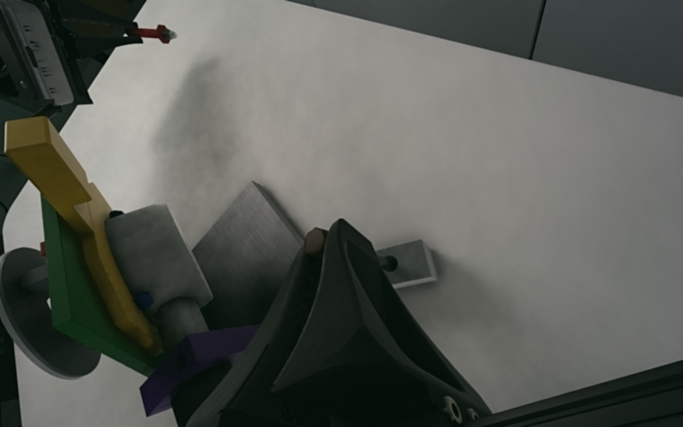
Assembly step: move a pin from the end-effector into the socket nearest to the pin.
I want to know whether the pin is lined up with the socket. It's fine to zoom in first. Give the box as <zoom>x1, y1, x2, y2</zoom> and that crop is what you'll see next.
<zoom>330, 210, 430, 310</zoom>
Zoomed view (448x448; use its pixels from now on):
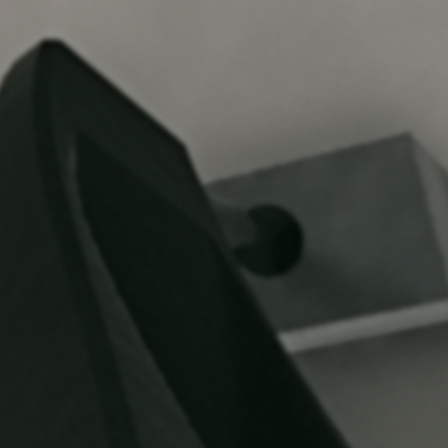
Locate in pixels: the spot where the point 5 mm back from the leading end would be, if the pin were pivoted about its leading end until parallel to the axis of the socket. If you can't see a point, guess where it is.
[238, 228]
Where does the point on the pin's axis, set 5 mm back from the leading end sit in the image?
[230, 227]
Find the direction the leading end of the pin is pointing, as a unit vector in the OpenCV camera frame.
[0.61, 0.27, 0.75]
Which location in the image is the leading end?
[250, 232]
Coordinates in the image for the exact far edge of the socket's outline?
[233, 228]
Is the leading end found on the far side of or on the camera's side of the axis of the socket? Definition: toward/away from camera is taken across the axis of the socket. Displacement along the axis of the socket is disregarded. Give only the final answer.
far side
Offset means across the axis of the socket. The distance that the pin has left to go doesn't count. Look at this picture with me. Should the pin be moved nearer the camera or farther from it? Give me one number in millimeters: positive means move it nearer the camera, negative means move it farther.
+2 mm
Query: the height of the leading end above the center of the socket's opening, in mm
3 mm
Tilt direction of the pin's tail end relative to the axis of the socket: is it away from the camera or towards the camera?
away
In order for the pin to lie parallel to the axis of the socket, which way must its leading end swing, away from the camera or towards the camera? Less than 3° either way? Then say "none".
away
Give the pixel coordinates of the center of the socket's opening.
[267, 240]
